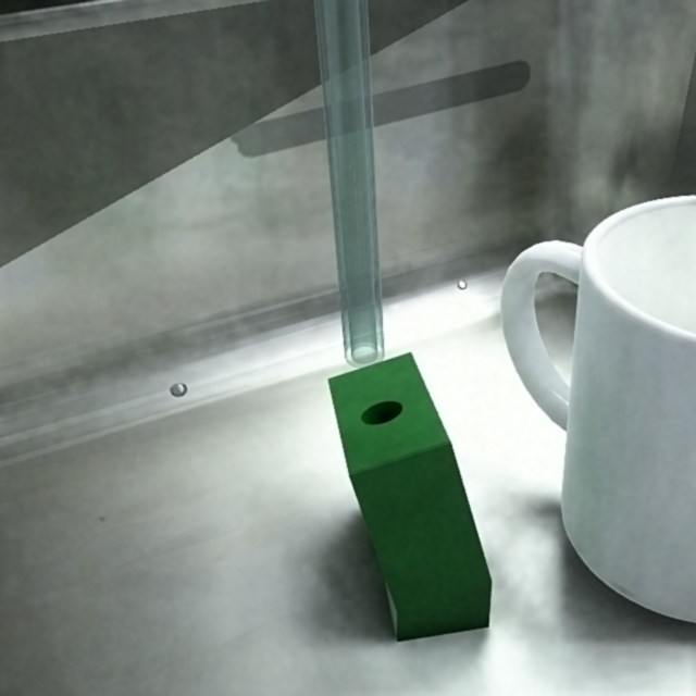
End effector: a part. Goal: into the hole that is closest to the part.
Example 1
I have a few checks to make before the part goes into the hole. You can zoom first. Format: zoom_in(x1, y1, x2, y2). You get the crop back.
zoom_in(230, 240, 500, 510)
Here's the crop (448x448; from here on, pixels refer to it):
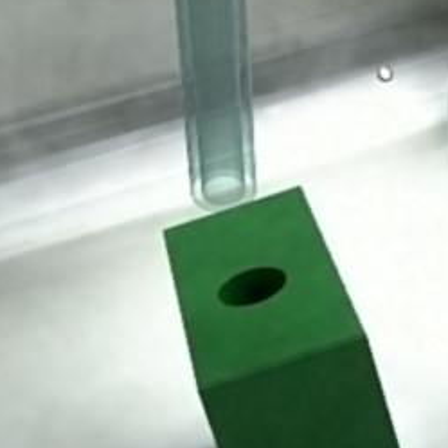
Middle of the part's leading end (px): (223, 191)
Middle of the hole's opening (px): (252, 286)
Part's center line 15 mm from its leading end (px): (218, 112)
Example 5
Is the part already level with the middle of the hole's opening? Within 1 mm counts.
No
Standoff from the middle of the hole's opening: 18.8 mm
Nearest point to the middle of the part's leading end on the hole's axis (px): (218, 182)
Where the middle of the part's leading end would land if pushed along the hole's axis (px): (257, 296)
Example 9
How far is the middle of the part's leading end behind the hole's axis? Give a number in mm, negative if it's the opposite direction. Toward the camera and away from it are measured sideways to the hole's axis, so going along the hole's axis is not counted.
-3.7
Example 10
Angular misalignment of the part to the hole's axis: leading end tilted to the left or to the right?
Left
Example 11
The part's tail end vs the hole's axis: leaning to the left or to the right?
Right
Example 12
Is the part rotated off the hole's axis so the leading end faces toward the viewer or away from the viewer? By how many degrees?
Away, 18°
